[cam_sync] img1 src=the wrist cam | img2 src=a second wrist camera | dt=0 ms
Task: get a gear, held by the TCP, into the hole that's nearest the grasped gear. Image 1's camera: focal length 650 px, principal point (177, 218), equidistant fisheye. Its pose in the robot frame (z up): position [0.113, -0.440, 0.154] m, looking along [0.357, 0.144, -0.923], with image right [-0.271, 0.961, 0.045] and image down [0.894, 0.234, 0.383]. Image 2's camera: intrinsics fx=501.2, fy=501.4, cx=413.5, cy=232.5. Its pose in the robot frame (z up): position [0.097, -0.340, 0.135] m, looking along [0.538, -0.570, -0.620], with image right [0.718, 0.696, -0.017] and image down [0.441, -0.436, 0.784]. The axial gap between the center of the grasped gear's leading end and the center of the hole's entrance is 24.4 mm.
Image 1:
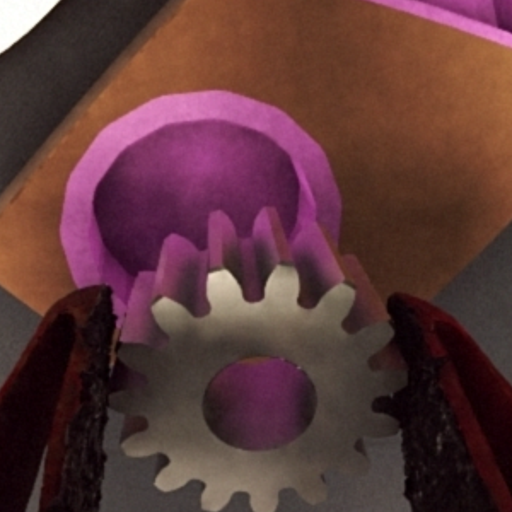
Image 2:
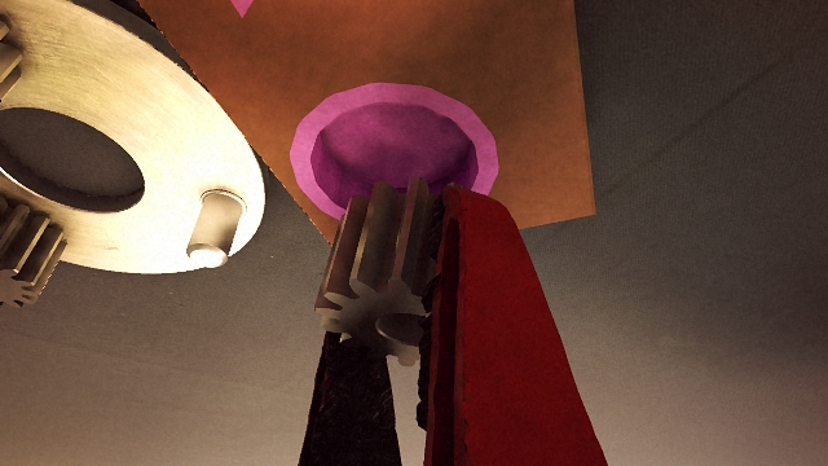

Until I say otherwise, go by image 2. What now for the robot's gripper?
Tilt the gear's back end 7° to the right and 2° toward the viewer, pivoting on its leading end. Shift the gear 8.9 mm to the left and 2.5 mm away from the viewer. Then guide it straight in.
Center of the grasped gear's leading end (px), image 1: (250, 324)
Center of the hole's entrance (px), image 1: (203, 231)
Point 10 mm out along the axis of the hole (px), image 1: (207, 253)
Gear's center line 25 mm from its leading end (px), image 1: (259, 404)
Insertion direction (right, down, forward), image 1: [-0.05, -0.38, 0.92]
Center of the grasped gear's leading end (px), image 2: (427, 235)
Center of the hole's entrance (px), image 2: (394, 170)
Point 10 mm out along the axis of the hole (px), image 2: (393, 197)
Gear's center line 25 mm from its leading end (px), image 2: (412, 329)
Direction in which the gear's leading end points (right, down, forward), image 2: [0.15, -0.80, 0.58]
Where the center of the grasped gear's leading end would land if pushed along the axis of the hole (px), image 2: (427, 164)
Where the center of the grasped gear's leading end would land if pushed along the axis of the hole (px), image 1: (233, 261)

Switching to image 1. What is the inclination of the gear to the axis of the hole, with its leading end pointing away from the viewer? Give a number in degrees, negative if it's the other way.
7

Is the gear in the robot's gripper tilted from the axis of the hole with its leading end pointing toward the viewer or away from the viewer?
Away

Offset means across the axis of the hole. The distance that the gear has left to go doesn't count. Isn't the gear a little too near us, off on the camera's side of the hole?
No
